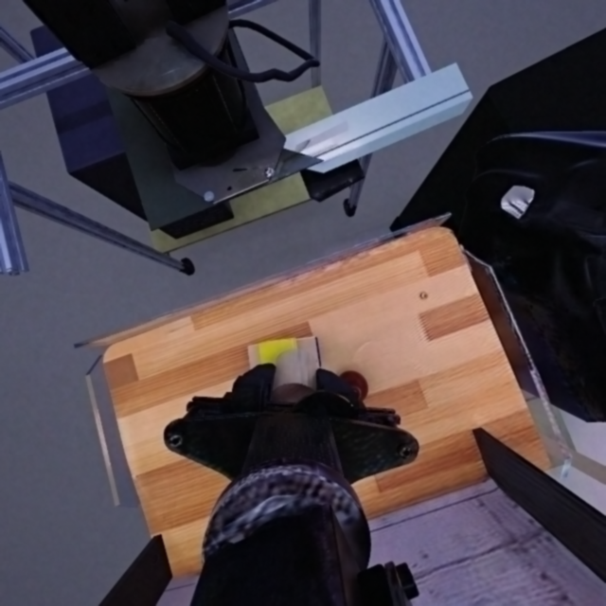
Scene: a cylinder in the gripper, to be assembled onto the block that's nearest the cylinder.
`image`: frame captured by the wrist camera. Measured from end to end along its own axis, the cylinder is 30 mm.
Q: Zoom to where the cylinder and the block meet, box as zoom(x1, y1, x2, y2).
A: zoom(240, 280, 400, 440)
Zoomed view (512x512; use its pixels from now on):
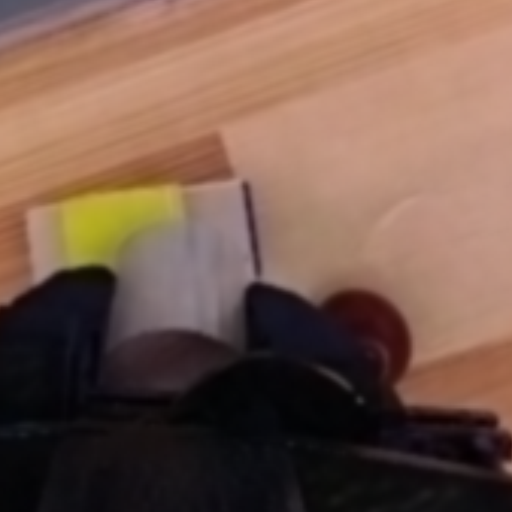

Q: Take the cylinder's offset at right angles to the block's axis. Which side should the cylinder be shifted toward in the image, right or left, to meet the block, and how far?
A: Left, 16.2 mm

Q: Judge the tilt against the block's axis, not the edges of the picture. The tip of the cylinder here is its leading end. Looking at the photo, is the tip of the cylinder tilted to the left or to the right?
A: To the left.

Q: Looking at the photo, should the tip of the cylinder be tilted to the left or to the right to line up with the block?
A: To the right.

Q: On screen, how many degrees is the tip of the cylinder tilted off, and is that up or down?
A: 35°, up

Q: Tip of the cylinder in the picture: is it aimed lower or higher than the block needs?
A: higher
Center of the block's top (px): (121,255)
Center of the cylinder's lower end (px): (179,271)
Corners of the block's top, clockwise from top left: (56,201), (171,185), (188,309), (71,324)
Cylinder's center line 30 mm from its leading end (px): (173,385)
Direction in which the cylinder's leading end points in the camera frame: [0.01, -0.50, 0.87]
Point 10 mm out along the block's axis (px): (114,260)
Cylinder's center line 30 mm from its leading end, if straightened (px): (164,294)
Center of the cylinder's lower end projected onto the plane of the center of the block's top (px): (188,258)
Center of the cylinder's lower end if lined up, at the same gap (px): (104,268)
